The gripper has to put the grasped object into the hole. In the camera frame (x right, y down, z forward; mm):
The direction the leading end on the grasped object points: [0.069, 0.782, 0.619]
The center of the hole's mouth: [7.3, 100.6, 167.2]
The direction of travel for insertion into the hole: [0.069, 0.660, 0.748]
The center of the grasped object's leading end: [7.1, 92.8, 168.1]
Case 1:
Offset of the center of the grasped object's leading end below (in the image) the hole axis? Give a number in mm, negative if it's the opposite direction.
-6.4
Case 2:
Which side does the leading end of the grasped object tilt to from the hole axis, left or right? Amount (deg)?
0°
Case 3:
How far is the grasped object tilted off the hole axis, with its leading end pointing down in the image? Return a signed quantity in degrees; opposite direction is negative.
10
